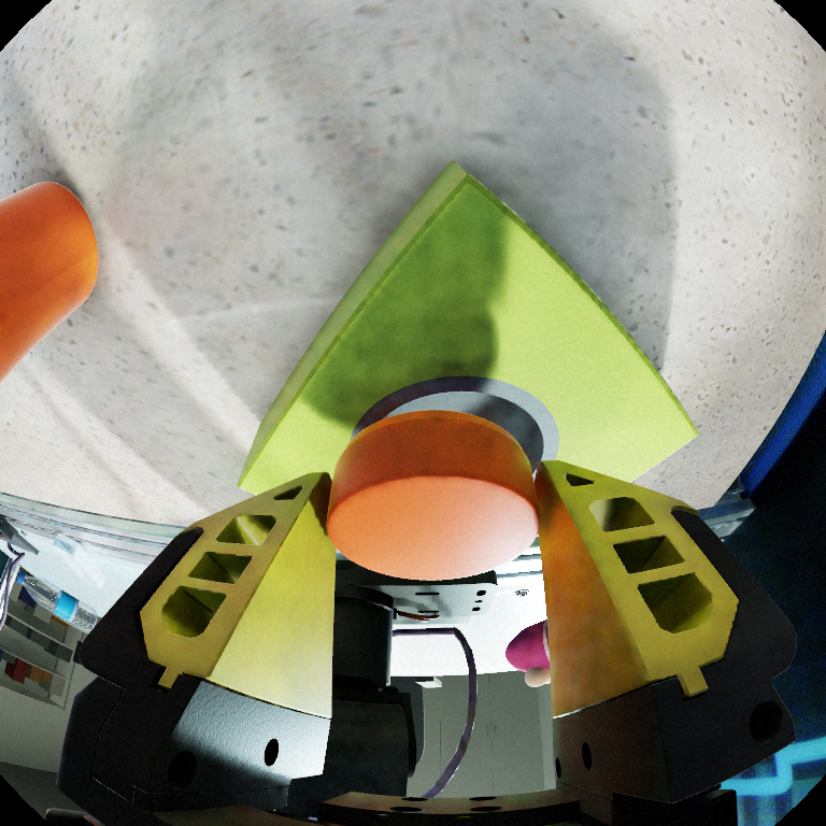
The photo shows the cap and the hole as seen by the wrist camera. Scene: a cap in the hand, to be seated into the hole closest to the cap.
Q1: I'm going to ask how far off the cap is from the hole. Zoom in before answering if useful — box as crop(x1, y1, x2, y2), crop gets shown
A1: crop(220, 250, 610, 640)
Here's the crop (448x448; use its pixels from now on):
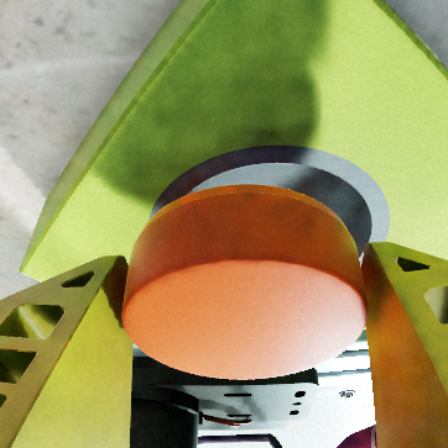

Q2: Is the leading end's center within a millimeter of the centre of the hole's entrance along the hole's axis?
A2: No

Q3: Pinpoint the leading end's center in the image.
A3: (244, 264)

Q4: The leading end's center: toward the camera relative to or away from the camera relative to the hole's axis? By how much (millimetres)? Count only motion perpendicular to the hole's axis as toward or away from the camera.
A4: Toward, 4.4 mm

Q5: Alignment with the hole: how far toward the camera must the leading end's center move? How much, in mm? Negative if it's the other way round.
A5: -4.4

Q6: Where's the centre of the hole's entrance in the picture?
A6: (270, 242)

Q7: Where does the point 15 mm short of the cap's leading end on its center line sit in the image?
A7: (245, 320)

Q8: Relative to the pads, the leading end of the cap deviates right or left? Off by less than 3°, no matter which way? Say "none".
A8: none

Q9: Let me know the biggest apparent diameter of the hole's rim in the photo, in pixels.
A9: 206 px

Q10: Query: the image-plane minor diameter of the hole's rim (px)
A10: 134 px

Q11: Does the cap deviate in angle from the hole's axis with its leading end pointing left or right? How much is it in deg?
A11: 0°

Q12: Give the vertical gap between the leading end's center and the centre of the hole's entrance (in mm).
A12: 9.7 mm

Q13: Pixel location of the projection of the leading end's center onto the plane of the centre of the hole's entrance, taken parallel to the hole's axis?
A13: (243, 232)

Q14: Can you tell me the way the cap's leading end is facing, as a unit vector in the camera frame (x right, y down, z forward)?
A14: [0.02, -0.67, 0.74]

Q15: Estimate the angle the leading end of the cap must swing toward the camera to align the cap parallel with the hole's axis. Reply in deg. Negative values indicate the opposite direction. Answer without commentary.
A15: 1
